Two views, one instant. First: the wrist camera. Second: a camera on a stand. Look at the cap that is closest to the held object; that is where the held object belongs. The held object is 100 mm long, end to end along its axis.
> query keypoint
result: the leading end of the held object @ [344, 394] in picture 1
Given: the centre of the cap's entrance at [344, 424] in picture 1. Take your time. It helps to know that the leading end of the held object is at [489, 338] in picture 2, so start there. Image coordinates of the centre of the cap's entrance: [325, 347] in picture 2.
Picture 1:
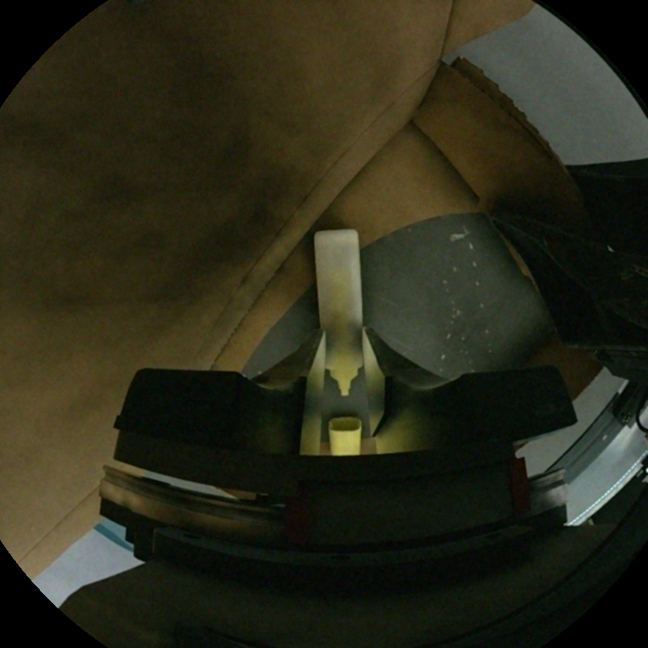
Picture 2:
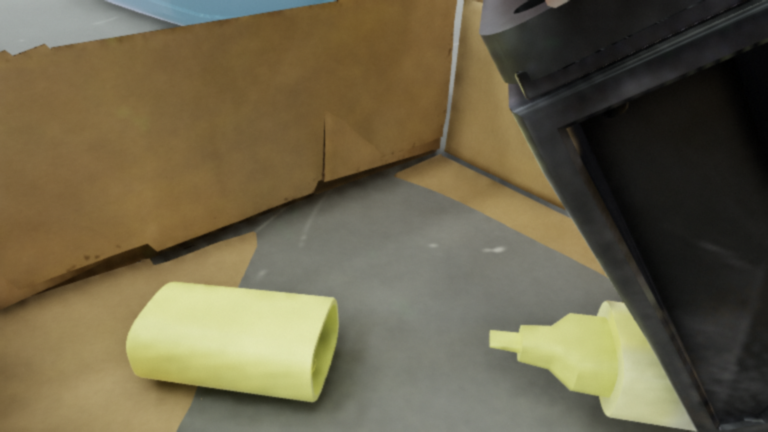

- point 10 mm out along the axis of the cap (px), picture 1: [344, 414]
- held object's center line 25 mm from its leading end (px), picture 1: [343, 360]
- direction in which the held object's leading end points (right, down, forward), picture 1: [0.07, 0.94, 0.33]
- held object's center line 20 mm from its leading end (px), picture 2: [590, 353]
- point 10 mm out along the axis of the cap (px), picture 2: [370, 353]
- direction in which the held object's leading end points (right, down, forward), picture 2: [-0.99, -0.13, 0.10]
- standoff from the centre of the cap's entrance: 35.2 mm
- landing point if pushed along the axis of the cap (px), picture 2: [322, 319]
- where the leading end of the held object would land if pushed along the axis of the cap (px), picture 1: [345, 432]
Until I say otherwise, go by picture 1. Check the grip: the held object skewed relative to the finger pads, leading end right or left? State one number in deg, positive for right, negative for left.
1
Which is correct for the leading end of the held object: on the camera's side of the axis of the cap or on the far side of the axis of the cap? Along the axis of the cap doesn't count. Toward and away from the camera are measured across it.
camera's side
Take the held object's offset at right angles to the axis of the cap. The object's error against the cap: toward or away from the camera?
Toward
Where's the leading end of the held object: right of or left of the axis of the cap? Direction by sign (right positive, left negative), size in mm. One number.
0.5
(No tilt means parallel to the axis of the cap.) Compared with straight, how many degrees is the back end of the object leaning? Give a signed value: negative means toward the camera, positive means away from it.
+3°
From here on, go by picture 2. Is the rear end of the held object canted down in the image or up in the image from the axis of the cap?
down
